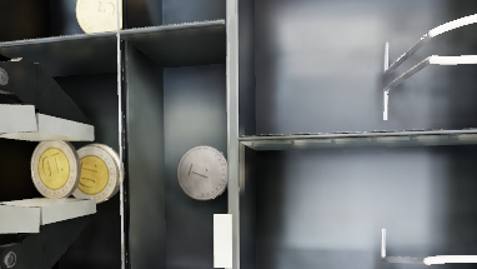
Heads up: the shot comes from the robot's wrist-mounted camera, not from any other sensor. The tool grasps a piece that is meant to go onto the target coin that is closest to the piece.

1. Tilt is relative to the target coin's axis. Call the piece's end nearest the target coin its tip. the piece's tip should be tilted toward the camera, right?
no
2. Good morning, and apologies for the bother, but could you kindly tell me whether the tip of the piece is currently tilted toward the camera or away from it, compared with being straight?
Toward
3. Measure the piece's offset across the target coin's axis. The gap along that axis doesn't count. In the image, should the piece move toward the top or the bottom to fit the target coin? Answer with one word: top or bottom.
bottom
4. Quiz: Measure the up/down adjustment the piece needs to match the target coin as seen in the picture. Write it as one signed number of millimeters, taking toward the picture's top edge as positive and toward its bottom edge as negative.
-2 mm
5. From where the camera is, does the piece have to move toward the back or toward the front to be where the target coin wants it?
front
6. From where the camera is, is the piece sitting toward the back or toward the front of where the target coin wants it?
back
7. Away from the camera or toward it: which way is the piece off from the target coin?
away
